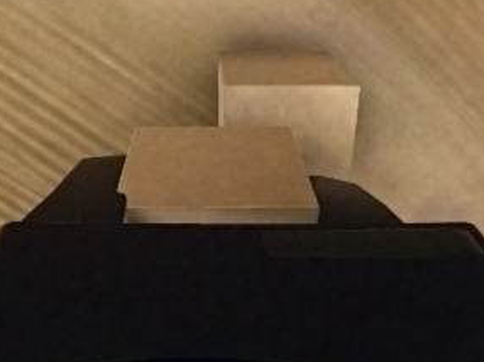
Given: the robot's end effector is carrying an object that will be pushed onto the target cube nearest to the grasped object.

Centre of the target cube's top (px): [290, 148]
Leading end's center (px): [212, 192]
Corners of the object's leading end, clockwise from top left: [134, 126], [290, 125], [279, 251], [144, 251]
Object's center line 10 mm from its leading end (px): [213, 221]
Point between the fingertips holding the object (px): [212, 214]
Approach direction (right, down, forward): [-0.02, -0.50, 0.87]
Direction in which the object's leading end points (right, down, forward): [-0.01, -0.50, 0.86]

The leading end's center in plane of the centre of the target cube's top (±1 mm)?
No
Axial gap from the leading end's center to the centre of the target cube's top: 11.5 mm
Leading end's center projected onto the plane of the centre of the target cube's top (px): [210, 166]

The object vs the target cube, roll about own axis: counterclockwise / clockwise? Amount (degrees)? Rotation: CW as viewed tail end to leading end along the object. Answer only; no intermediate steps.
1 degree clockwise

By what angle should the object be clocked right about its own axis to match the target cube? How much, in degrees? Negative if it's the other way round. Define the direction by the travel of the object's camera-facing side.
-1

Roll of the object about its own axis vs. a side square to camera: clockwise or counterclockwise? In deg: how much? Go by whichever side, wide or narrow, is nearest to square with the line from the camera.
2 degrees clockwise
